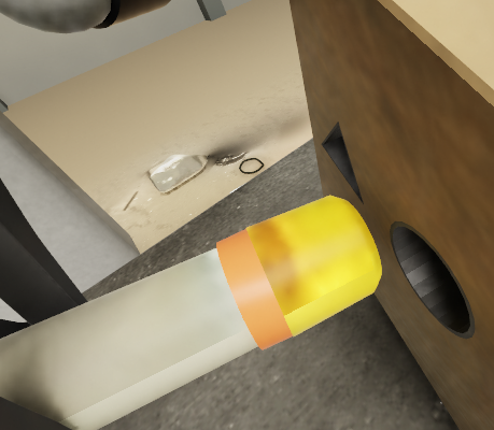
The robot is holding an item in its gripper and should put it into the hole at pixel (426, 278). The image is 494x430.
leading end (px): (358, 239)
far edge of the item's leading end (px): (349, 249)
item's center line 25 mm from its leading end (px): (271, 280)
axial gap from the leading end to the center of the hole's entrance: 9 mm
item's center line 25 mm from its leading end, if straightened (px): (274, 286)
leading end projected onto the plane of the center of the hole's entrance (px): (385, 224)
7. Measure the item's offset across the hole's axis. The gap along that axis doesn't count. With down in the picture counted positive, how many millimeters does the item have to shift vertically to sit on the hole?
17 mm
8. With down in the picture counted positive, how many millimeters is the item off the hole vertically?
-17 mm
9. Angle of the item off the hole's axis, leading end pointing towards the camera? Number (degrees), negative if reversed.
-5
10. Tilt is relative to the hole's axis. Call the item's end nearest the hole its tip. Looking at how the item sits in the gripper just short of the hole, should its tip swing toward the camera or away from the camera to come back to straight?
Its tip should swing 5° toward the camera.
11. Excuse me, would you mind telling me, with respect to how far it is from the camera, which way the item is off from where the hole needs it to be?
Too far from the camera
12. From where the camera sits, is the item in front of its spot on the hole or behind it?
behind
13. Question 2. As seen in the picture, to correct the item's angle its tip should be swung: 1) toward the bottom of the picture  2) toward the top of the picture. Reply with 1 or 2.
2
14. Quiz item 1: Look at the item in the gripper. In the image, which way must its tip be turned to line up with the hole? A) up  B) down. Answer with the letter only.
A
